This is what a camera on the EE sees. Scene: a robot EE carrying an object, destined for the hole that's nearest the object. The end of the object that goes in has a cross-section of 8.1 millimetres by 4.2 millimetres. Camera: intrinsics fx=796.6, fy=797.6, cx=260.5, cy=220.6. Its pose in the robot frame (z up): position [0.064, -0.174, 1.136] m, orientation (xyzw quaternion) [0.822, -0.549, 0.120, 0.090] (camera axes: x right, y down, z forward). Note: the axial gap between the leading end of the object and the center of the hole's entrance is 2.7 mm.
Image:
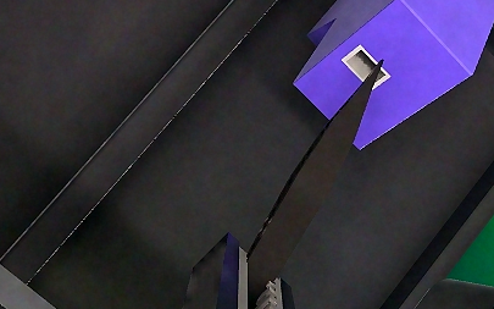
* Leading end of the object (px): [381, 60]
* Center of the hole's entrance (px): [365, 68]
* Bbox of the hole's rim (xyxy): [346, 49, 385, 86]
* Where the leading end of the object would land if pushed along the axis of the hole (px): [384, 56]
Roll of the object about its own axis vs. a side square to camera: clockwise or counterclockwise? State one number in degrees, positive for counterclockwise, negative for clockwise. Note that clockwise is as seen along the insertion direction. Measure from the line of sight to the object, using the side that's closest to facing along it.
-20
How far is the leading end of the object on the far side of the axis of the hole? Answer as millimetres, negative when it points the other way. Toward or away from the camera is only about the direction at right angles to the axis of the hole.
-6.9
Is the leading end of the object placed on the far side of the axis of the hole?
No
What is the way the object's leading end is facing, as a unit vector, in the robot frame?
[0.85, -0.28, -0.44]
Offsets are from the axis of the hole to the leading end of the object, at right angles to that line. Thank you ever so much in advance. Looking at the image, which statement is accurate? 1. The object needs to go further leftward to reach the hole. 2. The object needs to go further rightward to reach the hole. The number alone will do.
1
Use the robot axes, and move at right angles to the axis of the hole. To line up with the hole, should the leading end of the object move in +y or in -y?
+y
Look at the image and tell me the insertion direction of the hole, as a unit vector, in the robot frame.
[0.80, -0.28, -0.53]
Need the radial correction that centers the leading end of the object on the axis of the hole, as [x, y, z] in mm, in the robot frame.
[-3.6, 1.7, -6.4]
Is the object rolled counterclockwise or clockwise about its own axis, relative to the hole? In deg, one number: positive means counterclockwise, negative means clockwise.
-1
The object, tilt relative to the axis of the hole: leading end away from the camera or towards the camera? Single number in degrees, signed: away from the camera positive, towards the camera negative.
-5
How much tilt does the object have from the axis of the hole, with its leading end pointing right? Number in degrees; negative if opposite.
+1
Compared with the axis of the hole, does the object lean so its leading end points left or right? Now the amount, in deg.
1° right
